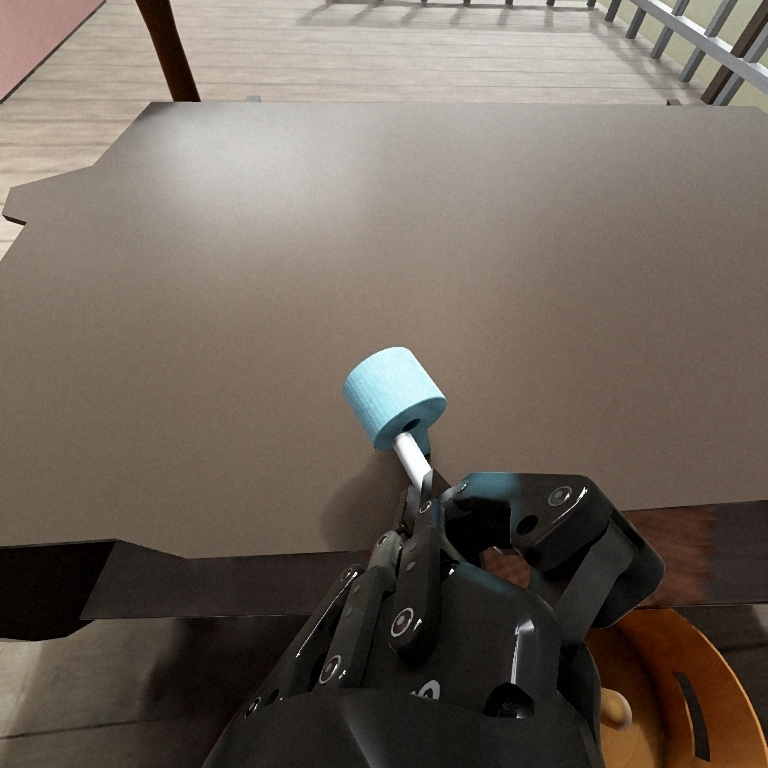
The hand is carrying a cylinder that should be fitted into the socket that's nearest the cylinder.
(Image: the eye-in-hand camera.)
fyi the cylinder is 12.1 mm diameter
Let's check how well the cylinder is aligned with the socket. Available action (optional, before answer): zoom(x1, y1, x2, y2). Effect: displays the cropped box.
zoom(350, 390, 450, 490)
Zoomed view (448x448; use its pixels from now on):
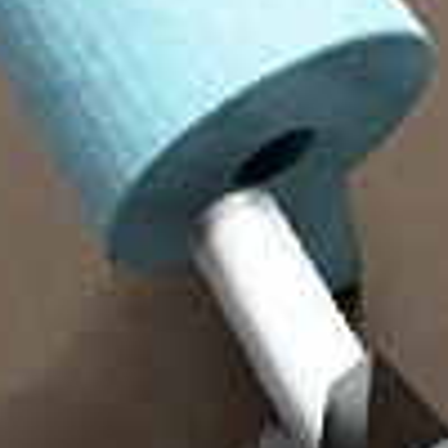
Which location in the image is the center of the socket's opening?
[274, 157]
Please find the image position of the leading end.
[229, 219]
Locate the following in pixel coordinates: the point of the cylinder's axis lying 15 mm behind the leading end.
[283, 314]
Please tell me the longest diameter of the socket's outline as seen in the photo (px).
97
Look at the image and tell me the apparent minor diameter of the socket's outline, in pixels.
32
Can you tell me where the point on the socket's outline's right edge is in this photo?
[315, 130]
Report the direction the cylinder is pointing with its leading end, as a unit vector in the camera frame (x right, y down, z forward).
[-0.40, -0.68, 0.62]
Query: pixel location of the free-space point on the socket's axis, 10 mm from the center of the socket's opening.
[315, 218]
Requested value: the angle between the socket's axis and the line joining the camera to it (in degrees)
71
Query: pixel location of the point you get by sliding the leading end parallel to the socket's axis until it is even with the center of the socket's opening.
[203, 179]
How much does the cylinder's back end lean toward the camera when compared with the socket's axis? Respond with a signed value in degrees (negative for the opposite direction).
11
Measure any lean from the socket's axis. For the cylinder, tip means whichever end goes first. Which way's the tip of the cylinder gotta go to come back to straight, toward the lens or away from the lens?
Toward
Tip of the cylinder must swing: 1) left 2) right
1
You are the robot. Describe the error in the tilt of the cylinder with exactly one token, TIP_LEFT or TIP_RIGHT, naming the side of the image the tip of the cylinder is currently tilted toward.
TIP_RIGHT
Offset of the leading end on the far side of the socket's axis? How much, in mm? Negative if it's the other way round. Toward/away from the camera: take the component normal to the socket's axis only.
-8.0
